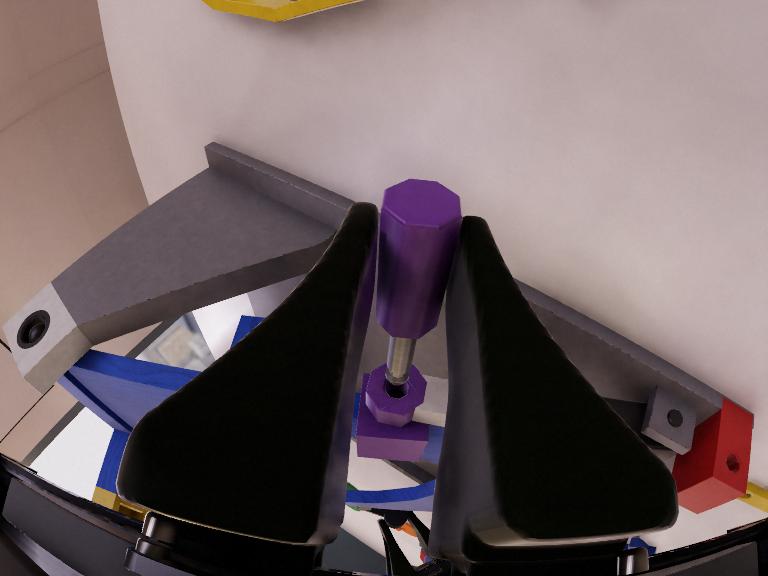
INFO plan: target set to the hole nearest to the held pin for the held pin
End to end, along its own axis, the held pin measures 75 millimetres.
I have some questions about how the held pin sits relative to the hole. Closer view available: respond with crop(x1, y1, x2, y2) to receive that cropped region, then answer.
crop(340, 340, 450, 450)
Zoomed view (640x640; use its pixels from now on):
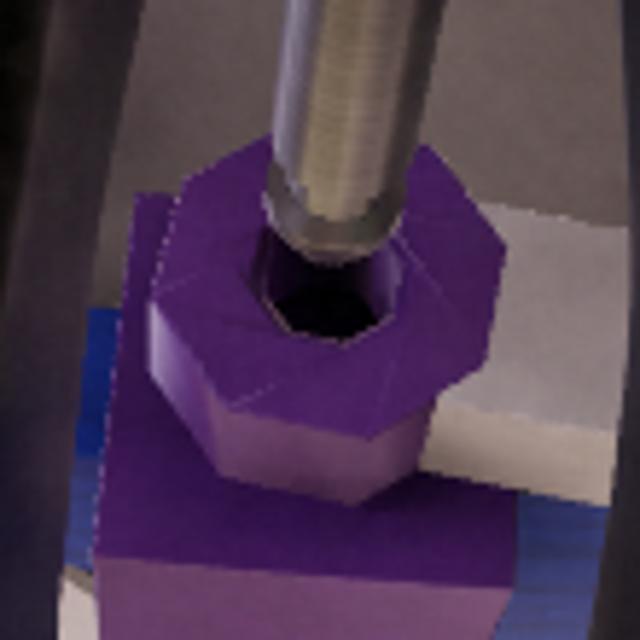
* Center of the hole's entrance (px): (332, 274)
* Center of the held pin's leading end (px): (328, 235)
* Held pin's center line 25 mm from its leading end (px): (364, 5)
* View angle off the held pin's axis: 28°
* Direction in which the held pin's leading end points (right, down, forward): [-0.04, 0.65, 0.76]
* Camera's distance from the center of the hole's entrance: 14.9 cm
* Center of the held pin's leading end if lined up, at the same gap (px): (344, 183)
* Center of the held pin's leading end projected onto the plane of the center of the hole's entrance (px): (317, 323)
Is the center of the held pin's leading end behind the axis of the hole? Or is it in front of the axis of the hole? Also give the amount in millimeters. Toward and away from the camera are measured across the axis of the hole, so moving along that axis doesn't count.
In front, 3.6 mm
